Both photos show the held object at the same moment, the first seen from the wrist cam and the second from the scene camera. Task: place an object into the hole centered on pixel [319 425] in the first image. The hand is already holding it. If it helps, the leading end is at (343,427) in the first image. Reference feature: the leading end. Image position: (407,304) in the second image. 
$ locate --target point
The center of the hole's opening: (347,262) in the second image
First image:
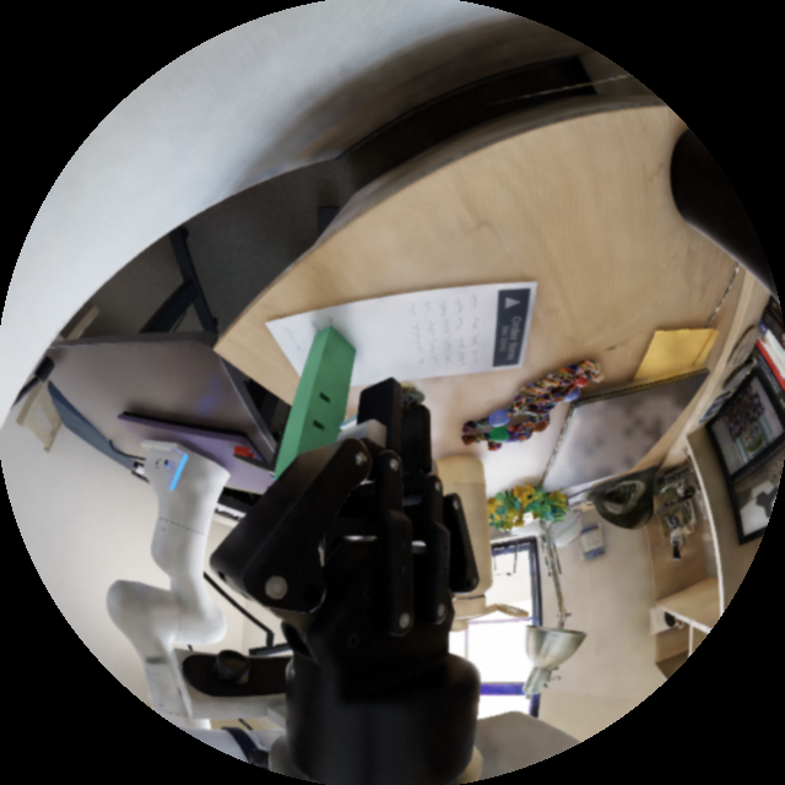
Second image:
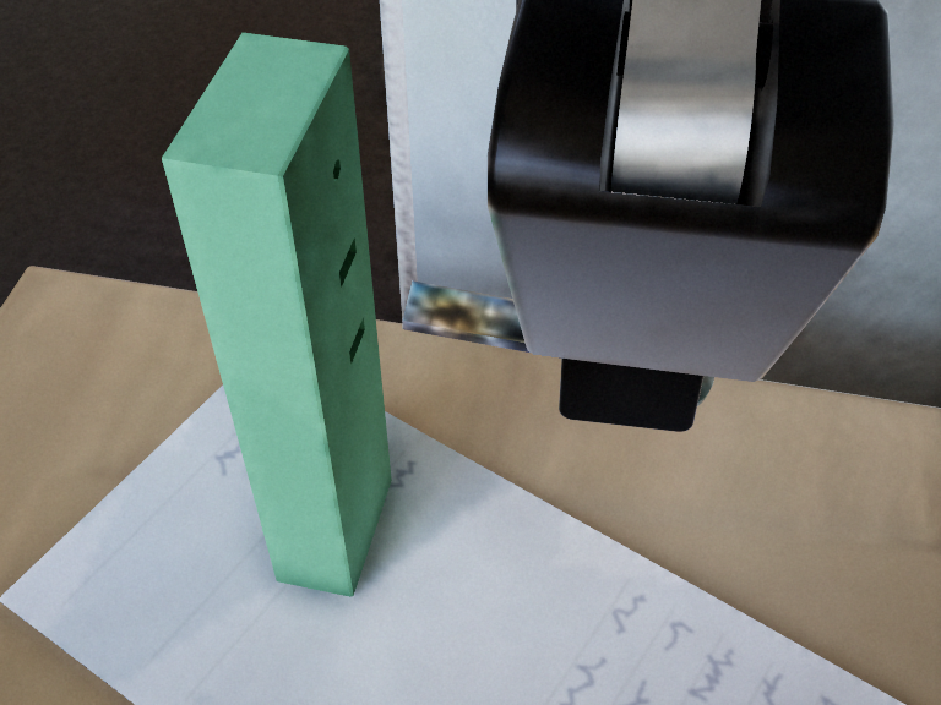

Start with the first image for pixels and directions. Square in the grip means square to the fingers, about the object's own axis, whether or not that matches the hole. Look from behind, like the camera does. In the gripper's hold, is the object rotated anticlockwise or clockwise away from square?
It's rotated anticlockwise by 9 degrees.
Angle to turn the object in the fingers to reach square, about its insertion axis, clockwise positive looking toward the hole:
+9°
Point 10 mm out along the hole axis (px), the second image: (401,271)
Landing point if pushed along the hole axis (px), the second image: (333,292)
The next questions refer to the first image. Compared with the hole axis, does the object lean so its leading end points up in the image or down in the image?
Down
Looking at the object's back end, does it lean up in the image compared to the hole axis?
Yes
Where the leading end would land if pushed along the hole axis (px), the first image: (328,432)
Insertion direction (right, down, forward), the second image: [-0.97, -0.17, 0.15]
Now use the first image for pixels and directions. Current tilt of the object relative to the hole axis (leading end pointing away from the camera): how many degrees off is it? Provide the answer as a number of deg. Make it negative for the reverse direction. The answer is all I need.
-1
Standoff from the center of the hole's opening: 13.3 mm
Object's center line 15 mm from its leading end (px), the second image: (492,320)
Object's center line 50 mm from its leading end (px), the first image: (413,392)
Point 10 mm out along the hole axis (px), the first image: (330,421)
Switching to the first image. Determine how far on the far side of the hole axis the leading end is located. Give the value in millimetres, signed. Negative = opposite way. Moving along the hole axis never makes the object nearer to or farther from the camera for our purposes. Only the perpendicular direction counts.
5.9
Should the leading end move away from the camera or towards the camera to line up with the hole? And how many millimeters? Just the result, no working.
Towards, 5.9 mm
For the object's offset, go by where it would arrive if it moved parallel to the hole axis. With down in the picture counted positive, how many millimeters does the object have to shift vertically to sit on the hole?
-6.1 mm
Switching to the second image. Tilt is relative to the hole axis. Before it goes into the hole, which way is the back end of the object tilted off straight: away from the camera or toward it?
The back end is tilted 6° away from the camera.
